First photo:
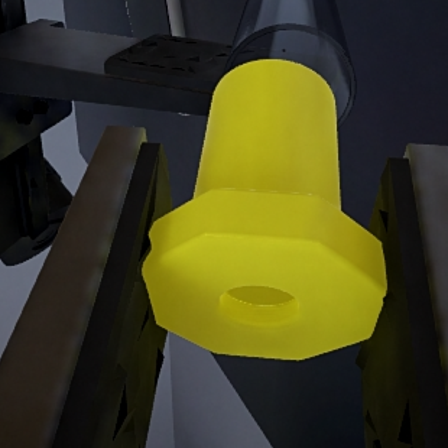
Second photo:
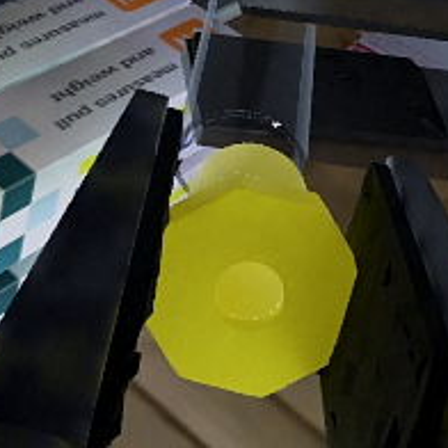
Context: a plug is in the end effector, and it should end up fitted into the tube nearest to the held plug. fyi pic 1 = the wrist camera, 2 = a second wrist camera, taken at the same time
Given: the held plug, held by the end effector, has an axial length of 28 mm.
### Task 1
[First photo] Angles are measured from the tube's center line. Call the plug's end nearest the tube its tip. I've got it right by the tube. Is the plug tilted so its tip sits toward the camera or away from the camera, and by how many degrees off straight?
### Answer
Tip toward the camera, 20.4°

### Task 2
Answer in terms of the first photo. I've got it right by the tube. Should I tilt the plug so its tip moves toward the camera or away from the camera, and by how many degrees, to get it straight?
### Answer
Tip away from the camera, 20.4°

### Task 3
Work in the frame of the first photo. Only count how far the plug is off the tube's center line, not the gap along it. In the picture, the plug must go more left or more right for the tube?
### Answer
More right

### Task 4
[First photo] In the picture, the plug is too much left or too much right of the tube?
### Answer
Too much left

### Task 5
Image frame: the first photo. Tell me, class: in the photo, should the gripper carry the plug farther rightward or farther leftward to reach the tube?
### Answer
It should carry it farther rightward.
